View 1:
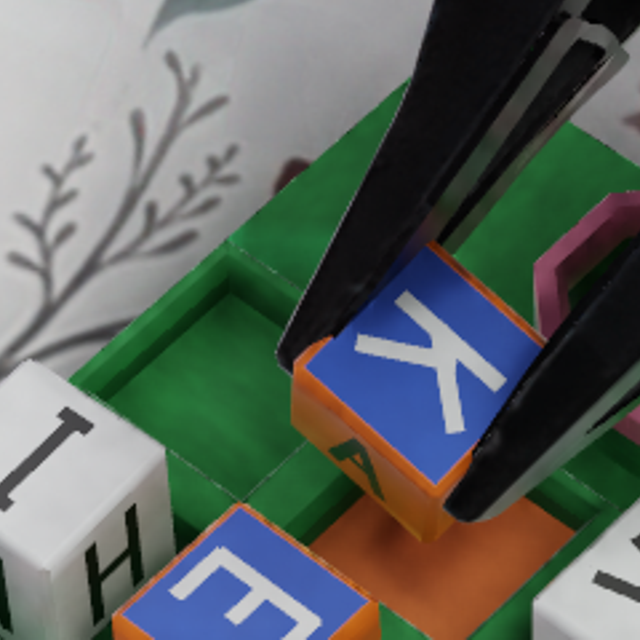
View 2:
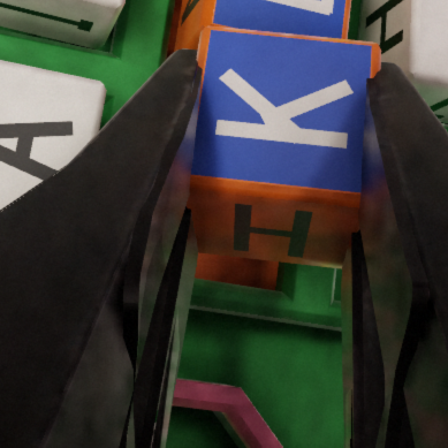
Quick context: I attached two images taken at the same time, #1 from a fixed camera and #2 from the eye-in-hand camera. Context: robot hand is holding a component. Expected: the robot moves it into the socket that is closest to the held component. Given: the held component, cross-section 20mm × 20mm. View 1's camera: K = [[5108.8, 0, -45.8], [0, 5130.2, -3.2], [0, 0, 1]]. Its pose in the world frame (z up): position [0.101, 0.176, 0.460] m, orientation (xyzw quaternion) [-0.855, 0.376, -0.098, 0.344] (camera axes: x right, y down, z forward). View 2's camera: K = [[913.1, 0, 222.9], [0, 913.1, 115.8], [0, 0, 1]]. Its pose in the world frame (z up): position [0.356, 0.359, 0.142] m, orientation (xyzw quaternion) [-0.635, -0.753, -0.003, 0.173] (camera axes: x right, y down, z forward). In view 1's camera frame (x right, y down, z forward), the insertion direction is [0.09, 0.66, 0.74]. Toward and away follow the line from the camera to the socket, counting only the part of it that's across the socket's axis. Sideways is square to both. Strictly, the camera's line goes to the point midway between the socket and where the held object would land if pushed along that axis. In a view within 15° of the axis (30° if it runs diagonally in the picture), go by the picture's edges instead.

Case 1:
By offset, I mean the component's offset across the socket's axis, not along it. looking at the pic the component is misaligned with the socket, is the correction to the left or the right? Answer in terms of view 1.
to the right
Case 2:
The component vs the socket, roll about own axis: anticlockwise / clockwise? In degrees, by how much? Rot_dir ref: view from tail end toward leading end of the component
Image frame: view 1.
1° clockwise
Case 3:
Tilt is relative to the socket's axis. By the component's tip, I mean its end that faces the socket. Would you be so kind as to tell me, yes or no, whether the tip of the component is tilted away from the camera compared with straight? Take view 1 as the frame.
Yes
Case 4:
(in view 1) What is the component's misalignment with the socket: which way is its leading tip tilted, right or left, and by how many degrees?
Left, 3 degrees
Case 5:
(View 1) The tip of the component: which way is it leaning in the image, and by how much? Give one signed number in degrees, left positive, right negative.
3°
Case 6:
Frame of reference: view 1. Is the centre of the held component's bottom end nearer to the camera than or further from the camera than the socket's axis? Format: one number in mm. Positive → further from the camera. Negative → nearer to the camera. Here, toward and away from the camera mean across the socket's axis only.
+1.3
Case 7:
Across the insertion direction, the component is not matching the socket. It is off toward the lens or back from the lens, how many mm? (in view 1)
Back from the lens, 1.3 mm.
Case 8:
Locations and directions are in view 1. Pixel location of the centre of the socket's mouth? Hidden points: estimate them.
x=440, y=520
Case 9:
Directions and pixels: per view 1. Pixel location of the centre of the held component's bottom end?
x=421, y=416
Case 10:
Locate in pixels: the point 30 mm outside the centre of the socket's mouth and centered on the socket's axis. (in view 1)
x=434, y=345
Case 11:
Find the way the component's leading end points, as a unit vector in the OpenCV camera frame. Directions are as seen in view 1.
[0.05, 0.34, 0.94]
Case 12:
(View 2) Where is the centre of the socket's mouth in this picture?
x=223, y=202
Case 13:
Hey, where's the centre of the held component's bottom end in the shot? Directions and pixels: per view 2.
x=274, y=186
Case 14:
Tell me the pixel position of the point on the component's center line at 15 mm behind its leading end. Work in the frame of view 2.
x=281, y=130
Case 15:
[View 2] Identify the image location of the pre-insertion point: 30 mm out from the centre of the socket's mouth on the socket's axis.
x=295, y=167
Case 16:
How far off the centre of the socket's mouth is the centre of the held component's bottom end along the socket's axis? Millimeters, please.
16.6 mm
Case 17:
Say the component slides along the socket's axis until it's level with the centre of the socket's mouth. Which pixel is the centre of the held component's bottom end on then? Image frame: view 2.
x=236, y=203
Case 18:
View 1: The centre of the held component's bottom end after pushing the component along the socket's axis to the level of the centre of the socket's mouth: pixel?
x=424, y=511
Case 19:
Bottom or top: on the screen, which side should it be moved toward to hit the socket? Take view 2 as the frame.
top
